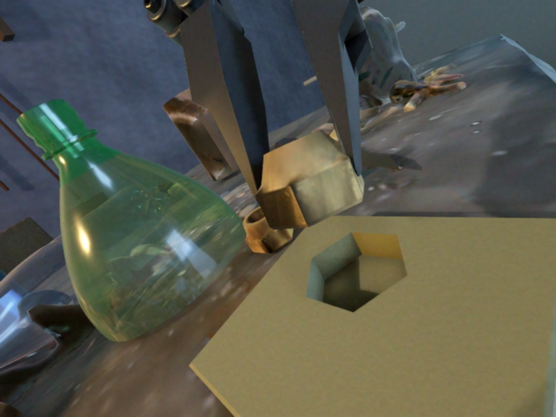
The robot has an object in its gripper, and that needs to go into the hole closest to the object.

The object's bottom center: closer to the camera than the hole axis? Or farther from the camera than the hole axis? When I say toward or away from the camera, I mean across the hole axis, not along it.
Closer
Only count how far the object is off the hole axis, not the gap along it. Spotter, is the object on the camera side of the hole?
Yes
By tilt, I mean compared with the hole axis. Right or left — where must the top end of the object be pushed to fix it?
It must be pushed to the left.
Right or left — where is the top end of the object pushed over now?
It is pushed over to the right.
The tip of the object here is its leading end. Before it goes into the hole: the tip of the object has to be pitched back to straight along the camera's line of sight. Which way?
Away from the lens
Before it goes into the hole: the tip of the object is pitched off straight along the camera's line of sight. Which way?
Toward the lens
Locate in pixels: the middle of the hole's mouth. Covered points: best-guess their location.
(352, 265)
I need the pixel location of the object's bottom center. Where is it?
(319, 208)
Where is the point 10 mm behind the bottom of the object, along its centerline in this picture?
(304, 173)
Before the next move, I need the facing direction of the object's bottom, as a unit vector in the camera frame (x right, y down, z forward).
[0.40, 0.90, 0.18]
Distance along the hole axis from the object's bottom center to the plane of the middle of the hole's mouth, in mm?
23.6 mm
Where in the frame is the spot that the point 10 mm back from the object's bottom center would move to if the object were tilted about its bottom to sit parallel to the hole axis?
(302, 176)
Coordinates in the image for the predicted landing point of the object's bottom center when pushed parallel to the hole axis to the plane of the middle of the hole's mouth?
(352, 271)
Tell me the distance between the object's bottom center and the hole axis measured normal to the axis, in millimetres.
2.5
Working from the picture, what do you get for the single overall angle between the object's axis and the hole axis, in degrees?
14
